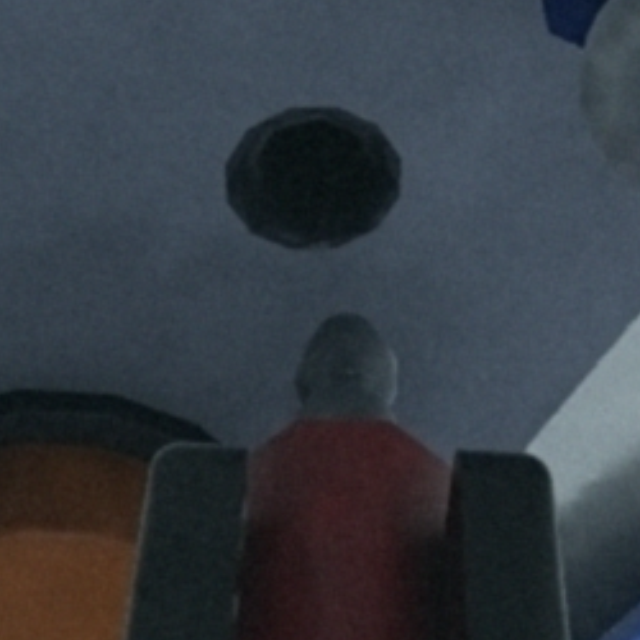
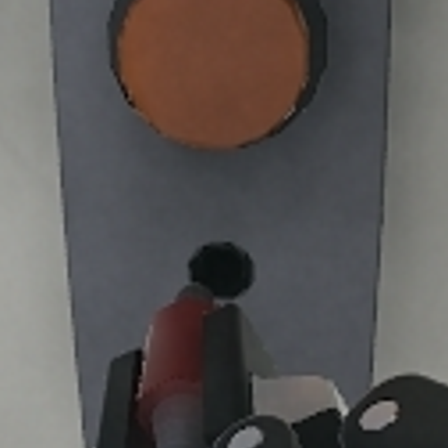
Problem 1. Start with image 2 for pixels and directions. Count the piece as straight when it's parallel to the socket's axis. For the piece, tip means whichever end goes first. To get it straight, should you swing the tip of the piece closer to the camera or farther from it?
closer

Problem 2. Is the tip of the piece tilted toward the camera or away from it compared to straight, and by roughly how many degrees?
Away from the camera, 3°

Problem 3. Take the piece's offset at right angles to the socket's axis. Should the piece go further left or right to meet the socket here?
right

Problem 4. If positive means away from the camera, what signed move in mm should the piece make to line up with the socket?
+2.4 mm

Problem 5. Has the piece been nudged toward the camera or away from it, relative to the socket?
Toward it

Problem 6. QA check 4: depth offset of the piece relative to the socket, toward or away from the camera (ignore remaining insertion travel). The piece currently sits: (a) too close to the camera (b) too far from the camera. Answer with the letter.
a

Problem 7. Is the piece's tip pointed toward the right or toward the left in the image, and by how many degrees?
Toward the left, 3°
